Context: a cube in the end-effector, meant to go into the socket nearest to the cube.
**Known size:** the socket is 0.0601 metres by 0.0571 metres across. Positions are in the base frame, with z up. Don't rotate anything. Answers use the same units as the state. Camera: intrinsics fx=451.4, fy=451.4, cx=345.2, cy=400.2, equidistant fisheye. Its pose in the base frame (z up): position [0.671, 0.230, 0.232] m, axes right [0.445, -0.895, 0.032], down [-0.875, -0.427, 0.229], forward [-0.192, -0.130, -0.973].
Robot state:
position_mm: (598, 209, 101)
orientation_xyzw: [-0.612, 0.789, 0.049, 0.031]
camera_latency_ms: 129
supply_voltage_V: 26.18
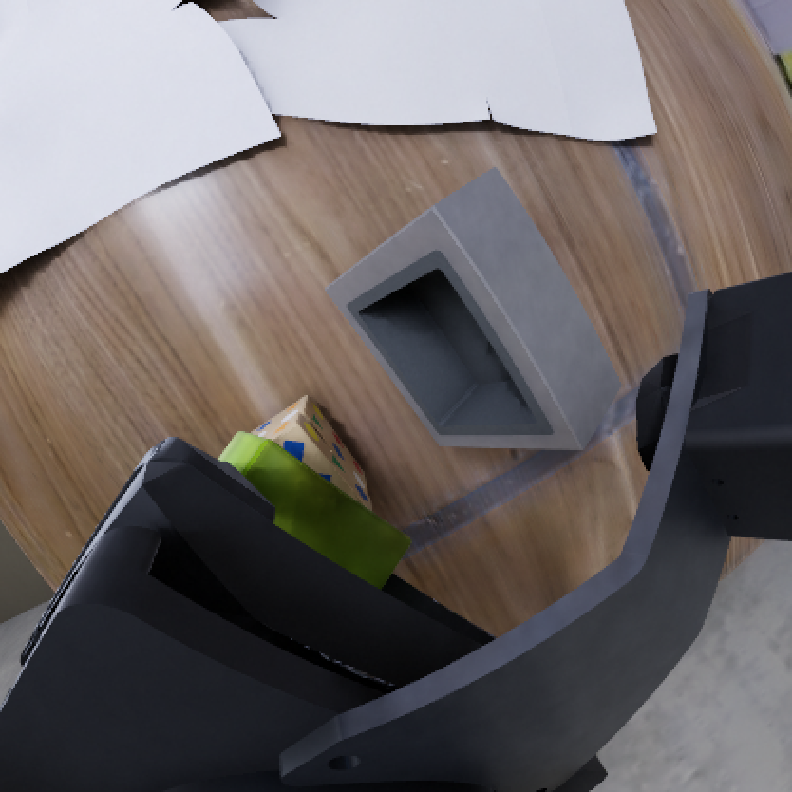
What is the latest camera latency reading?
129 ms

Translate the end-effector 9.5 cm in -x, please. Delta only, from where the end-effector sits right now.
(-95, 0, 0)
